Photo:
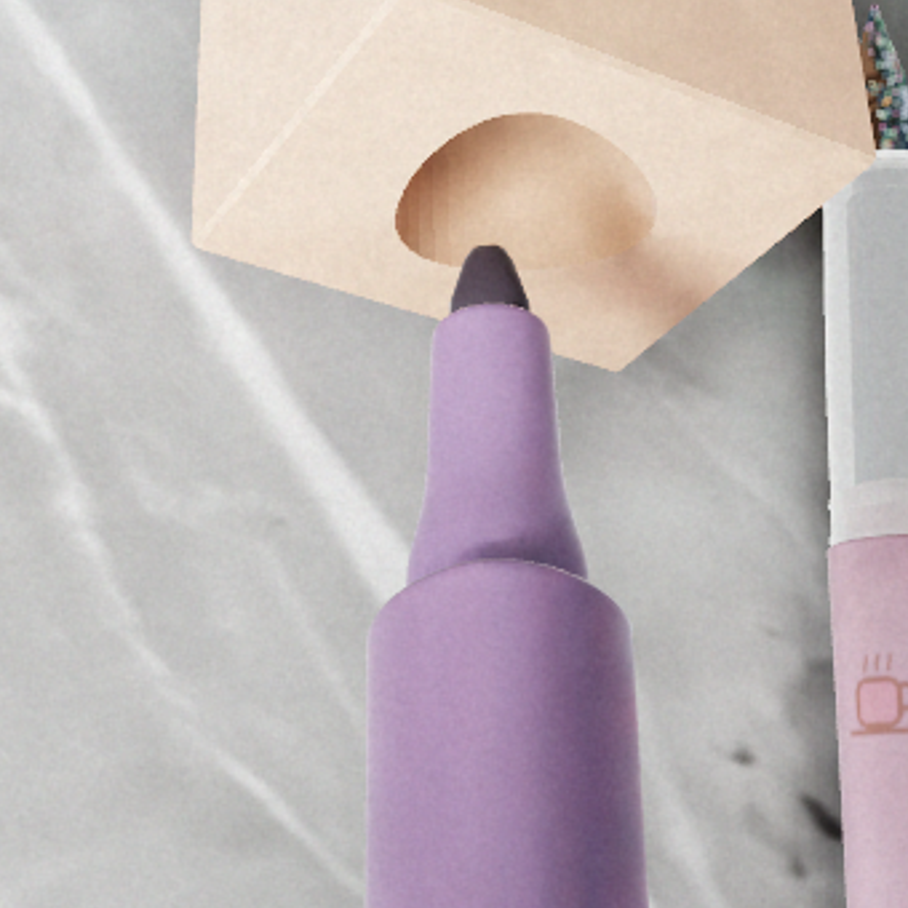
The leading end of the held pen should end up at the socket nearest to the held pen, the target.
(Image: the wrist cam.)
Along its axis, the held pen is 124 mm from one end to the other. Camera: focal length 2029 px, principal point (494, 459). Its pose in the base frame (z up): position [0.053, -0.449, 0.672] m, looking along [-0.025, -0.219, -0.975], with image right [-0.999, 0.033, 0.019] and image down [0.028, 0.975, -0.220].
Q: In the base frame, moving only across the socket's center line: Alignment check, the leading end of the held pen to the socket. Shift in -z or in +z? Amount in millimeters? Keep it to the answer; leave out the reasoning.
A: -z, 3.5 mm
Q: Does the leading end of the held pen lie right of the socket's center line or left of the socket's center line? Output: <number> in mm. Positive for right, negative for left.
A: -2.5
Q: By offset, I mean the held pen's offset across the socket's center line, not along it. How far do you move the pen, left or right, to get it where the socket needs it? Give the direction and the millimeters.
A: 2.5 mm right
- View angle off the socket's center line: 54.0 degrees
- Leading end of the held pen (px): (489, 241)
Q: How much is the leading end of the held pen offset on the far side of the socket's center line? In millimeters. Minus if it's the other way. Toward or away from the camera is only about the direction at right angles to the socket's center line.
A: -3.8
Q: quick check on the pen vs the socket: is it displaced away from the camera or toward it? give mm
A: toward the camera, 3.8 mm
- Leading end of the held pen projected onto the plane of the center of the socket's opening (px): (486, 169)
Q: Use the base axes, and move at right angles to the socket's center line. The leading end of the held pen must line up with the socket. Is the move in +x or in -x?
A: -x
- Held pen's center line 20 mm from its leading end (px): (496, 521)
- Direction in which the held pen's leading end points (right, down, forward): [-0.02, -0.88, 0.48]
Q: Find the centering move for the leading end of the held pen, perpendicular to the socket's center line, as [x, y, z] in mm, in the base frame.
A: [-2.6, 1.0, -3.5]
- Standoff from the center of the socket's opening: 5.7 mm
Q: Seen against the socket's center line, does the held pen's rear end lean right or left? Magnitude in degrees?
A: Left, 0.8 degrees
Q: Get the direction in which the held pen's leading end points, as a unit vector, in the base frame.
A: [-0.01, -0.96, -0.27]
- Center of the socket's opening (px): (525, 201)
